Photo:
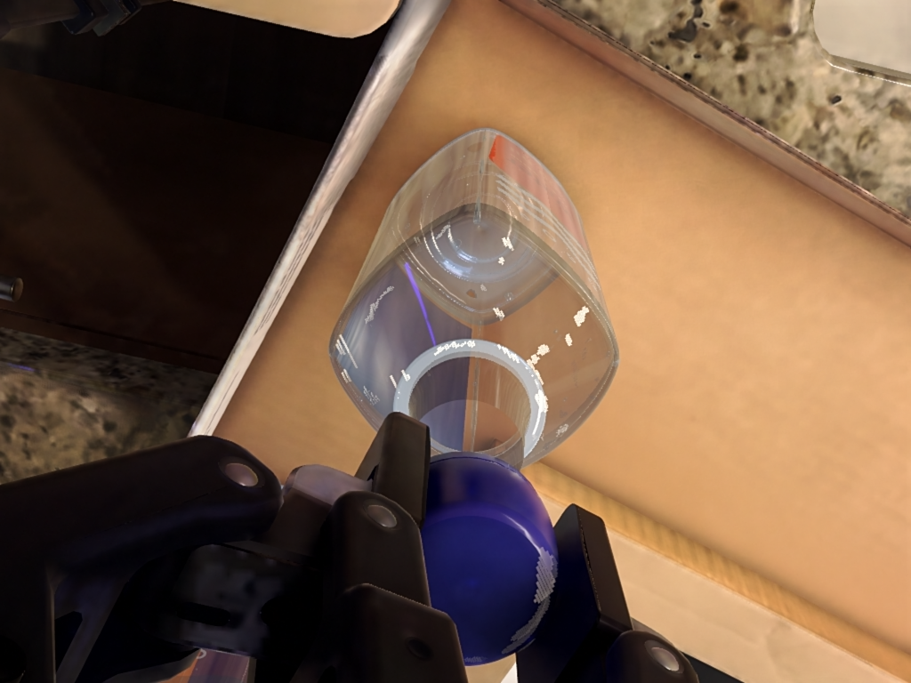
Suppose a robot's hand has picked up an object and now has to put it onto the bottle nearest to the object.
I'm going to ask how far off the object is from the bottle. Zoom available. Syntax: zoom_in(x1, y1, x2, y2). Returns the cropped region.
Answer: zoom_in(190, 273, 600, 683)
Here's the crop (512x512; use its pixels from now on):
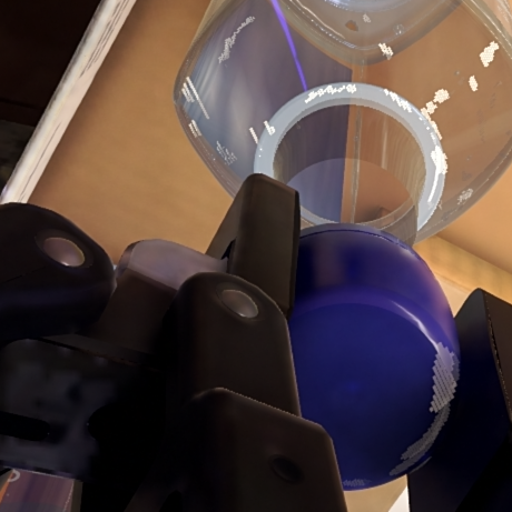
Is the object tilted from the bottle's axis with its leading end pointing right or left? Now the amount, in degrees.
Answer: Left, 4.6 deg
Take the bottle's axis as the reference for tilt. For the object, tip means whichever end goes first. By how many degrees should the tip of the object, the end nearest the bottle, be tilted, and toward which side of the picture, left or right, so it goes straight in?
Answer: 4.6° to the right
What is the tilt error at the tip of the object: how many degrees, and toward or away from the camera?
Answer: 8.4° away from the camera
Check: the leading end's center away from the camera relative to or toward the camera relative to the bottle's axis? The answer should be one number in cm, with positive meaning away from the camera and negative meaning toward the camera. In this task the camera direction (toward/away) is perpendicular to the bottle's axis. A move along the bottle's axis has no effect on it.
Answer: 0.1
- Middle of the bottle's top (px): (345, 223)
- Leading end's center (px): (338, 319)
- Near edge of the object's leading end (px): (344, 219)
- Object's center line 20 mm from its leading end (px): (346, 389)
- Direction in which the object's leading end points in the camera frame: [-0.04, -0.24, 0.97]
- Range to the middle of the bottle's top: 19.2 cm
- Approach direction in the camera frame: [0.05, -0.38, 0.93]
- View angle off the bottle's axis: 28.8 deg
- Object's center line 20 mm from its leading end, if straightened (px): (332, 408)
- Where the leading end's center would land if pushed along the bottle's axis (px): (345, 226)
